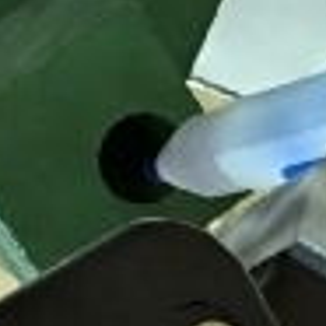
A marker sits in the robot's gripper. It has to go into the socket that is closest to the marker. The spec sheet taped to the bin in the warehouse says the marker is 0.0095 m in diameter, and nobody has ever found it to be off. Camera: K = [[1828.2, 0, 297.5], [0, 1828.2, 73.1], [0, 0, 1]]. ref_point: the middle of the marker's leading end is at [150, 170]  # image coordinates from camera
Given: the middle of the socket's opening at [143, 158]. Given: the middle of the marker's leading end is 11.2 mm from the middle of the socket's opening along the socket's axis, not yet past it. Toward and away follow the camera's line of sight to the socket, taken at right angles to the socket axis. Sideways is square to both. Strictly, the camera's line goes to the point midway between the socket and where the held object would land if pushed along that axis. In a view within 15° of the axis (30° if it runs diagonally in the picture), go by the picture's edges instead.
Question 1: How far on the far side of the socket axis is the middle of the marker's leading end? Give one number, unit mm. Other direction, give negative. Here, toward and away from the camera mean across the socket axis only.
-2

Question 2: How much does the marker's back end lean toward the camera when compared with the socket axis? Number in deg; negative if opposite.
-5

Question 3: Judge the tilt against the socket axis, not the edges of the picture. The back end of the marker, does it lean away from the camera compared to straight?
Yes

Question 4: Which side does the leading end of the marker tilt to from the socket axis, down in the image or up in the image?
down

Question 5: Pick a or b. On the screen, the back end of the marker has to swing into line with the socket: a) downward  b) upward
a

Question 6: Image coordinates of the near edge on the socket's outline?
[102, 141]

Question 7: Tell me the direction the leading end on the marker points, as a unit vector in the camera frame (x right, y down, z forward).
[-0.53, 0.17, 0.83]

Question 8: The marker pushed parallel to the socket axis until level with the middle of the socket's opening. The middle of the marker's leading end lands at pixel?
[122, 158]
